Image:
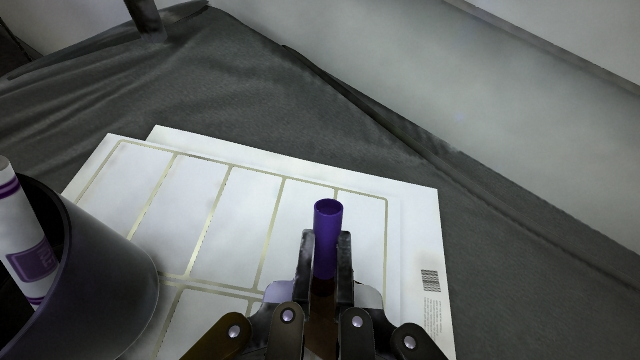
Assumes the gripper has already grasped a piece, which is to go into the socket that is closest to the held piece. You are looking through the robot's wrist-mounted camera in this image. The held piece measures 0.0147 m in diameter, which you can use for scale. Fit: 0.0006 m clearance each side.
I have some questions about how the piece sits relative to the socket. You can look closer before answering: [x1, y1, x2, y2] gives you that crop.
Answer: [240, 180, 390, 330]
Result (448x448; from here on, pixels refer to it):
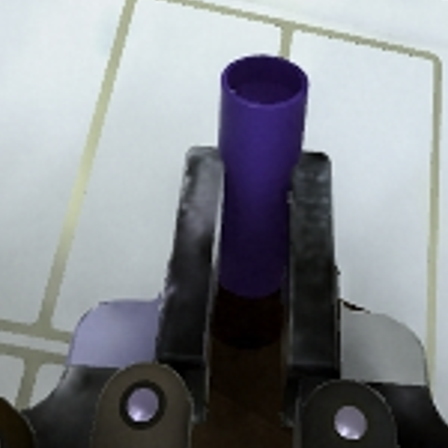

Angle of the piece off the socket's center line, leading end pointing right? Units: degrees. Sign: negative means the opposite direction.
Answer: -3

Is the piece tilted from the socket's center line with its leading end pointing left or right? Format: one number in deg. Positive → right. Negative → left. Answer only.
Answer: -3

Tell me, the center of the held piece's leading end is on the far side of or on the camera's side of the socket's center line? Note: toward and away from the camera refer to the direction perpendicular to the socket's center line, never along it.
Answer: far side

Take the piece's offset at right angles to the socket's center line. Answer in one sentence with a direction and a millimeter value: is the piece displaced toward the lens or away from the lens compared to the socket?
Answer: It is displaced 8 mm away from the lens.

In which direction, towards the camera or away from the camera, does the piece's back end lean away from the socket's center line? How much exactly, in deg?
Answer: 8° towards

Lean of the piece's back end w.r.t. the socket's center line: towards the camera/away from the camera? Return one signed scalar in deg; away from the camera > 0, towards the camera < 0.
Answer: -8

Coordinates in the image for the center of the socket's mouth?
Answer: [247, 314]

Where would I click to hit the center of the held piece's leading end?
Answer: [250, 265]

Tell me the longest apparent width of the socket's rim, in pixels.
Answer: 87

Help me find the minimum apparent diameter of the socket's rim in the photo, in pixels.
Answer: 67

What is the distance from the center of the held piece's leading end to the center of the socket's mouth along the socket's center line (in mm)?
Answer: 4

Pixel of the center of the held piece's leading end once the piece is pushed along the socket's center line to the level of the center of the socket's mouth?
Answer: [251, 281]
